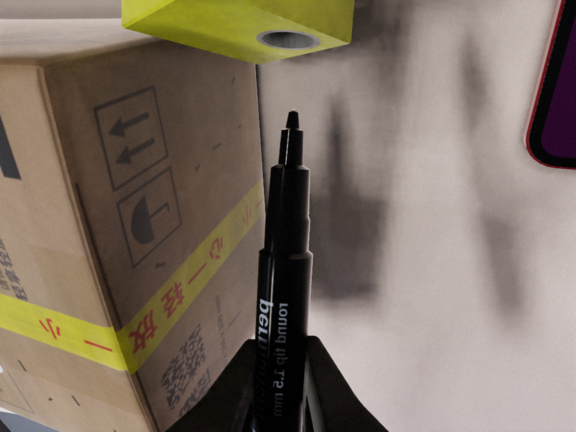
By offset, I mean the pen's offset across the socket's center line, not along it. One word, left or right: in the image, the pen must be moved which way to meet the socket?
left
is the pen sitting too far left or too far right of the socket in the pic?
too far right
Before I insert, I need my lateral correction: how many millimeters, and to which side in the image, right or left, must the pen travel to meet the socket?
2.3 mm, left
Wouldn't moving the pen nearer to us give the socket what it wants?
Yes
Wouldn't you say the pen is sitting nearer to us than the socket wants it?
No
